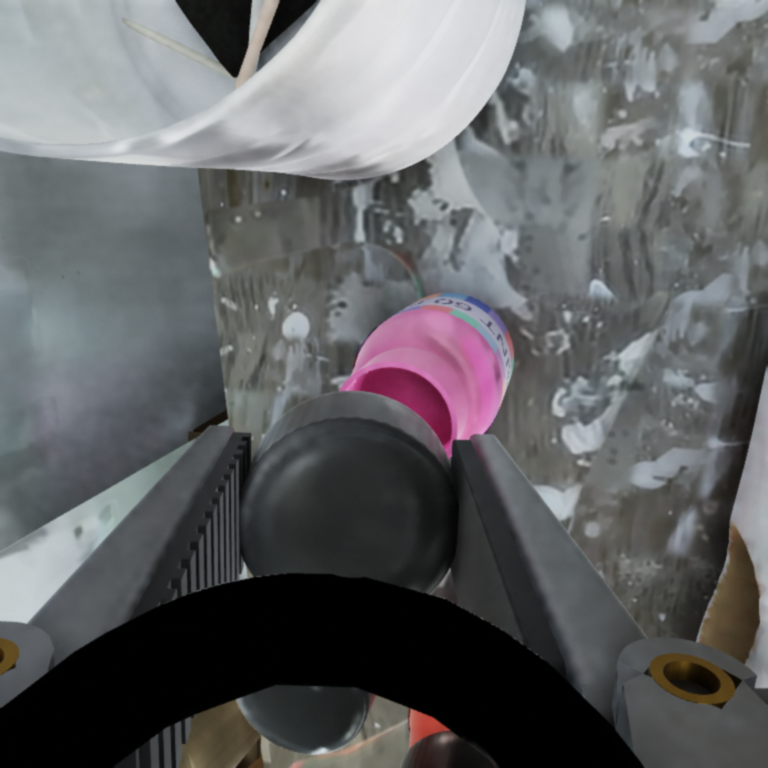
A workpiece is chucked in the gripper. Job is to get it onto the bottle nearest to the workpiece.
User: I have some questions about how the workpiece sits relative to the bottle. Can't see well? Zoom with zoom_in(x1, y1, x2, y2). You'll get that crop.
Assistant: zoom_in(180, 280, 490, 590)
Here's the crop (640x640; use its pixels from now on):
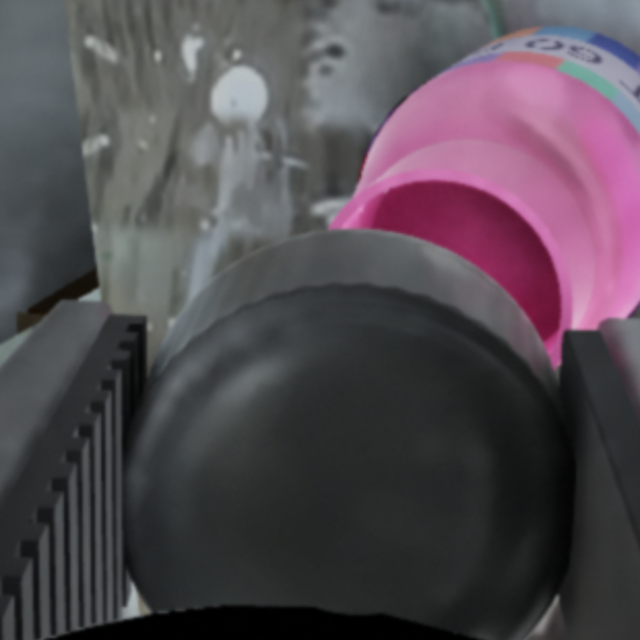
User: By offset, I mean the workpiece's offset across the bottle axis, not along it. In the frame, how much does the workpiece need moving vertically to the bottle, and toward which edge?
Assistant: 2 mm, toward the top edge
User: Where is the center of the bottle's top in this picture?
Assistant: (439,299)
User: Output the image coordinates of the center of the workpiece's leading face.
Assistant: (353,428)
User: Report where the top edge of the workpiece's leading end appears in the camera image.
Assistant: (351,226)
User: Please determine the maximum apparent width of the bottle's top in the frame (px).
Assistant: 270 px
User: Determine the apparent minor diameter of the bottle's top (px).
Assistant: 248 px
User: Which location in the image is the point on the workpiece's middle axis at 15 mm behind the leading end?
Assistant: (348,502)
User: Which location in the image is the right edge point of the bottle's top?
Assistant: (574,309)
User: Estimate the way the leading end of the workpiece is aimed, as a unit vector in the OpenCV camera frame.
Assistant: [-0.02, -0.24, 0.97]
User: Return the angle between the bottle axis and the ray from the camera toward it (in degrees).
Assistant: 21 degrees
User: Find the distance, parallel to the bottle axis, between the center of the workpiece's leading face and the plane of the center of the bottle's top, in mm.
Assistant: 32 mm
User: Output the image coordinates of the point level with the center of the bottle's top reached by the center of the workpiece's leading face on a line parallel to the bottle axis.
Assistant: (438,320)
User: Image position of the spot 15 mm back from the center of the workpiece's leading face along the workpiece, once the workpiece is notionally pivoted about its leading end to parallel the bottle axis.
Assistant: (298,498)
